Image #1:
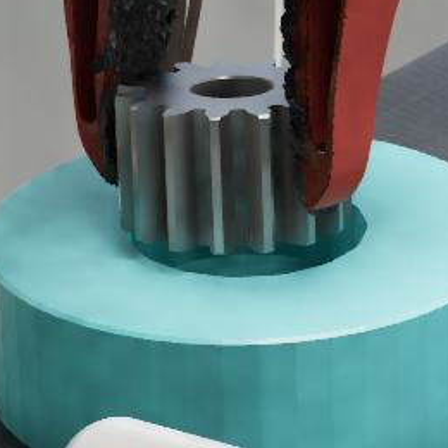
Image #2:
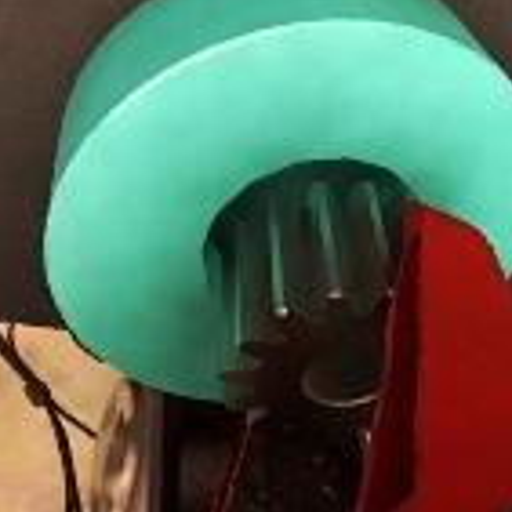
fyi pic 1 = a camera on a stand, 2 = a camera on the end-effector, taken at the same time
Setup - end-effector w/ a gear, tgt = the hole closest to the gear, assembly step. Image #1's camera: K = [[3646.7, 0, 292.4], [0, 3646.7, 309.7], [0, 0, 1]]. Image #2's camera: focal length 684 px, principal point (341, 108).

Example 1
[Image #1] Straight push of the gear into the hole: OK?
No. Swing the gear's tail end 7 degrees towards the camera, pivoting on its leading end. Shift the gear 2.0 mm right and 2.3 mm away from the camera. Then push it straight in.
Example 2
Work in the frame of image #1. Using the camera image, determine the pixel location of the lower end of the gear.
(236, 220)
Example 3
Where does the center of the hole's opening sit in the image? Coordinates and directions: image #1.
(247, 227)
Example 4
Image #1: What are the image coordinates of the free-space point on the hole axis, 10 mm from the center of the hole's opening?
(245, 177)
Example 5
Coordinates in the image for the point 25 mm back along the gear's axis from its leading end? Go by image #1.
(231, 88)
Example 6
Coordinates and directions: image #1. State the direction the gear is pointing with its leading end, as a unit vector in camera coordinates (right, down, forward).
[0.03, 0.95, 0.31]
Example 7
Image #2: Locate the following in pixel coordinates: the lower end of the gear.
(331, 260)
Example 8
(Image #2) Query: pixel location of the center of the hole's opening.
(316, 248)
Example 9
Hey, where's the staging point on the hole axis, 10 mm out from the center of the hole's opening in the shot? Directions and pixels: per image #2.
(327, 287)
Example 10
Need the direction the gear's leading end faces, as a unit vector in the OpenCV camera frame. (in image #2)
[-0.13, -0.58, 0.81]
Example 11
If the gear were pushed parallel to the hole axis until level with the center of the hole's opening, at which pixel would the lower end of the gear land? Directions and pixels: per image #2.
(329, 252)
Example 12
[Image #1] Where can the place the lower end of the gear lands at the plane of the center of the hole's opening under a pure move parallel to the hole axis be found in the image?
(236, 232)
